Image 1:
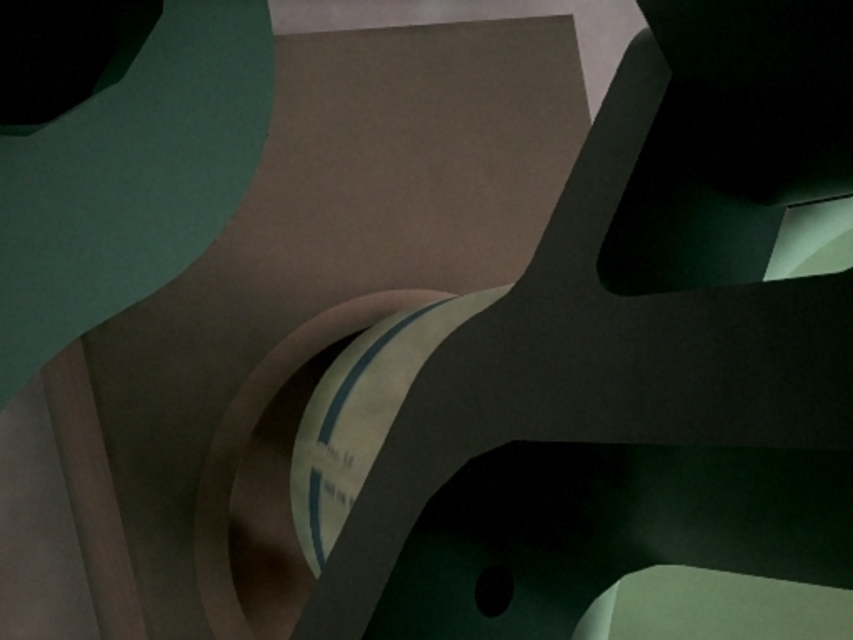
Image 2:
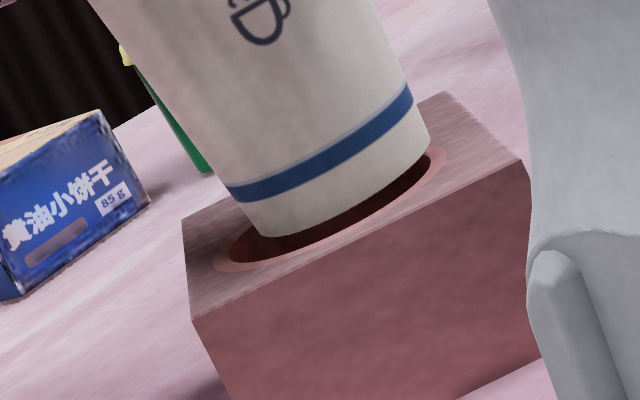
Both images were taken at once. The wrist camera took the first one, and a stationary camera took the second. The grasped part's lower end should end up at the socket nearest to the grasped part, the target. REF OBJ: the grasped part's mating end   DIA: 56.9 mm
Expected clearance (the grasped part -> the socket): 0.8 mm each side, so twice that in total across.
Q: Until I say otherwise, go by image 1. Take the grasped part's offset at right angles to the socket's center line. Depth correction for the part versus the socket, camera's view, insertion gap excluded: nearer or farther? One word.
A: nearer
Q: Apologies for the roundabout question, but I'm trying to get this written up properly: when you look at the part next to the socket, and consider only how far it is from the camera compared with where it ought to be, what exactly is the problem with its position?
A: It's too far from the camera
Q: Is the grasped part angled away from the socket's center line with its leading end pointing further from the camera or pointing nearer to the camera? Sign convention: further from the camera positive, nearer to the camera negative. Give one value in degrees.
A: 3
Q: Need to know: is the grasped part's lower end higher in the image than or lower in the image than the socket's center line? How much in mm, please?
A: 8 mm higher
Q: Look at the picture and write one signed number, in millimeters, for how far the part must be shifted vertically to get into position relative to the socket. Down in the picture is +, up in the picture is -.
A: +8 mm
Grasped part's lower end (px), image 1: [453, 470]
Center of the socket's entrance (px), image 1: [416, 513]
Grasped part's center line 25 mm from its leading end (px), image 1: [543, 502]
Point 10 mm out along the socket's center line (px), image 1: [450, 525]
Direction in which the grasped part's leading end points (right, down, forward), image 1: [-0.44, -0.02, 0.90]
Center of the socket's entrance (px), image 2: [328, 207]
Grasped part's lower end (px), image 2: [344, 184]
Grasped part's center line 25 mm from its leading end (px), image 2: [298, 103]
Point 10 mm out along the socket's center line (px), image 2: [312, 173]
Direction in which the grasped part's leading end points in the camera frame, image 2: [0.48, 0.84, 0.24]
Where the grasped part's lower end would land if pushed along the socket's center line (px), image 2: [348, 192]
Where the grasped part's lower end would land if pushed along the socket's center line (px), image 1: [445, 468]
